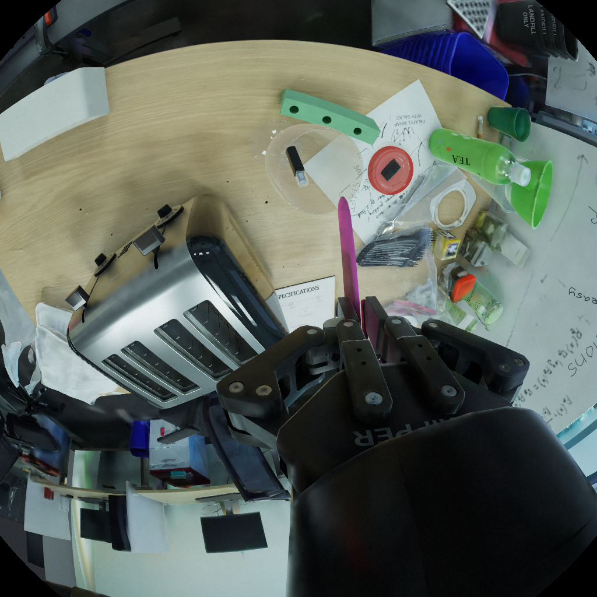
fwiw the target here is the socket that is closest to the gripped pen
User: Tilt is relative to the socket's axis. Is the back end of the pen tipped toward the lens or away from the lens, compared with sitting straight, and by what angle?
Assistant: Away from the lens, 13°

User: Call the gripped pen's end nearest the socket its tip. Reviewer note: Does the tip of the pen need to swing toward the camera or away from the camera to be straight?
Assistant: The tip needs to swing 13° away from the camera.

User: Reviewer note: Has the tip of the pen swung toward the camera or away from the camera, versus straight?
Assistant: The tip has swung 13° toward the camera.
